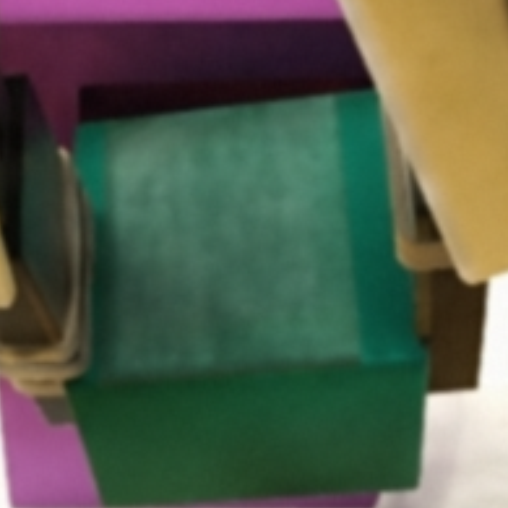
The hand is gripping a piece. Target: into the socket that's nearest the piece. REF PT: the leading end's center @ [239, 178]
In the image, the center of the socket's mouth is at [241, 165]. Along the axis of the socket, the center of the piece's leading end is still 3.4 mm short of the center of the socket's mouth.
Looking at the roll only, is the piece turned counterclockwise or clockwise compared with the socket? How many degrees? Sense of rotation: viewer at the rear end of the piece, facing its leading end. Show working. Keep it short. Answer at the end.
Across its leading end, its midline runs from [90, 194] to [394, 161]
Matched to the socket, that would run from [88, 176] to [392, 179]
So it's rolled about 10° counterclockwise
So: counterclockwise, 10 degrees
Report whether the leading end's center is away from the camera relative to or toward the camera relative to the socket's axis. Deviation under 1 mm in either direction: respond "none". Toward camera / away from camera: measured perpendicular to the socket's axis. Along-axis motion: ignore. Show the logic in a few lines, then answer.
Leading end at [239, 178], socket at [241, 165]
Gap along the axis ≈ 3.4 mm
Pushed straight in, it lands at [238, 157]
Its miss has a component of 8.8 px toward the camera
Scale that way ≈ 5.11 px/mm
Offset = 8.8 / 5.11 = 1.7 mm
So: toward
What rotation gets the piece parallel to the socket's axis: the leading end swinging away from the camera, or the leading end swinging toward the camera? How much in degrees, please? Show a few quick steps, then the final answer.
Leading end at [239, 178]
30 mm back along its center line: [248, 375]
If it were straight, that would be at [253, 384]
The difference has a component of 8.8 px toward the camera
At about 4.48 px/mm, that's 8.8 / 4.48 = 2.0 mm
Its rear end leans asin(2.0 / 30) = 4° that way, so its leading end points away from the camera
So: toward, 4 degrees
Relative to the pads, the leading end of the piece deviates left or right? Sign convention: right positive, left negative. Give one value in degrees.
0
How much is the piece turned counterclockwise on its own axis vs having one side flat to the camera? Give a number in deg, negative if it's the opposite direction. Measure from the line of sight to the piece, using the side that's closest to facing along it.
3
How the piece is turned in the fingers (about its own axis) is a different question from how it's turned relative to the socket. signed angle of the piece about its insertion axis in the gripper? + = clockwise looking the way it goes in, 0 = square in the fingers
+2°
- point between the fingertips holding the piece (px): [251, 335]
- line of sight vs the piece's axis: 47 degrees
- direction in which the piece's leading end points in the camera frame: [0.05, -0.84, 0.54]
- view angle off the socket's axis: 51 degrees
